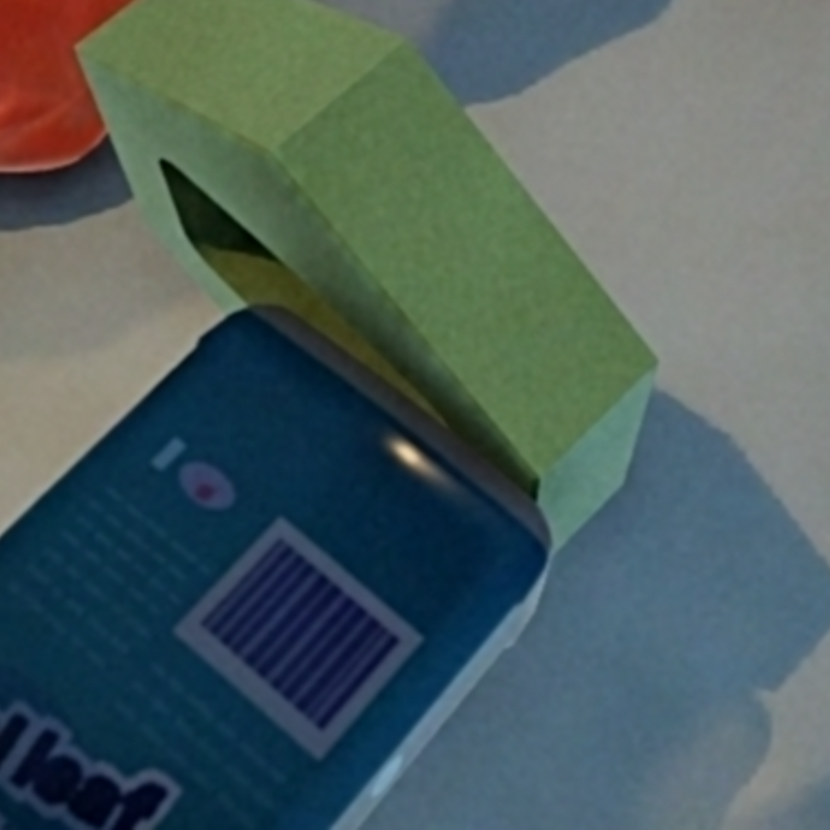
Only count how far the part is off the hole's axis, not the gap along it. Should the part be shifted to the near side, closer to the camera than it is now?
No

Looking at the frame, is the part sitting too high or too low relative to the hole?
Too low

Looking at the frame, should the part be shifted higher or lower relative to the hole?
Higher

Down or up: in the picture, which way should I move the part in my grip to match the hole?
up

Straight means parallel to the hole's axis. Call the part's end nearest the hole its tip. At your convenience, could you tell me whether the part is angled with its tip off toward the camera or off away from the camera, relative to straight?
Away

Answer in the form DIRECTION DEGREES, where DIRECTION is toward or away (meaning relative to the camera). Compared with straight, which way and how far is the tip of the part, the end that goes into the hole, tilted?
away 5.5

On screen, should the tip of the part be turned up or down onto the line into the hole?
down
